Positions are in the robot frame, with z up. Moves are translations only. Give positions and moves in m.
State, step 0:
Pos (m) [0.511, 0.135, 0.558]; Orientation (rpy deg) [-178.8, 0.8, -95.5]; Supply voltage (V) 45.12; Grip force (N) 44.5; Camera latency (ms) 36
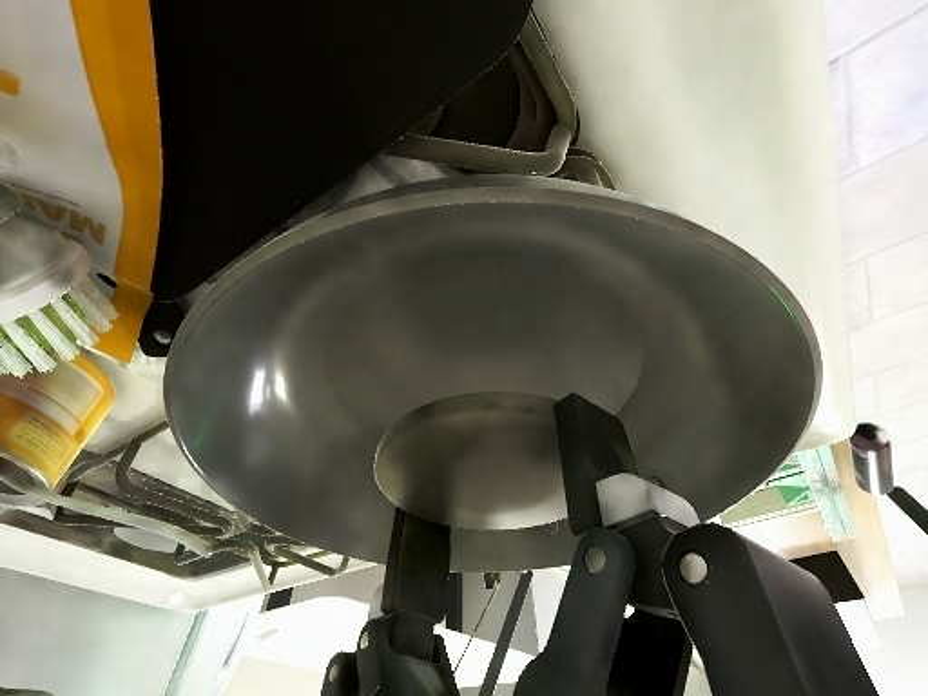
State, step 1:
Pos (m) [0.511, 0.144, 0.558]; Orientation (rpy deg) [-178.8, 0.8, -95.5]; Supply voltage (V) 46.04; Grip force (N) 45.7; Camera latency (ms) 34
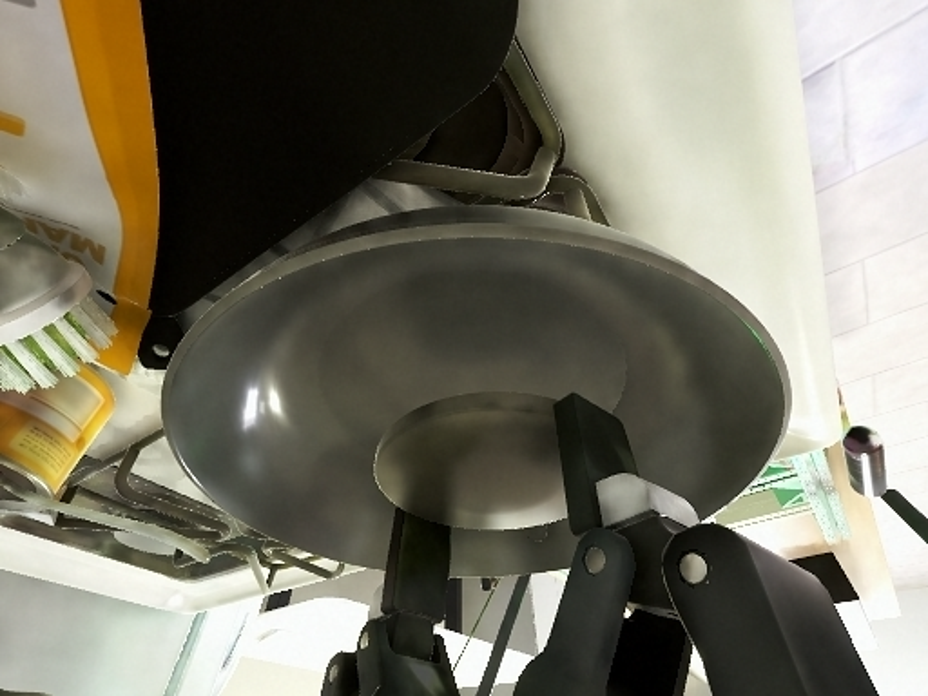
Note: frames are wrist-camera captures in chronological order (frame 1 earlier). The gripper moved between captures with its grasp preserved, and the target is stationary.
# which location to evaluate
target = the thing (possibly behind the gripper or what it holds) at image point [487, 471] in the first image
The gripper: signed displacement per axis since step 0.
[0.000, 0.009, 0.000]
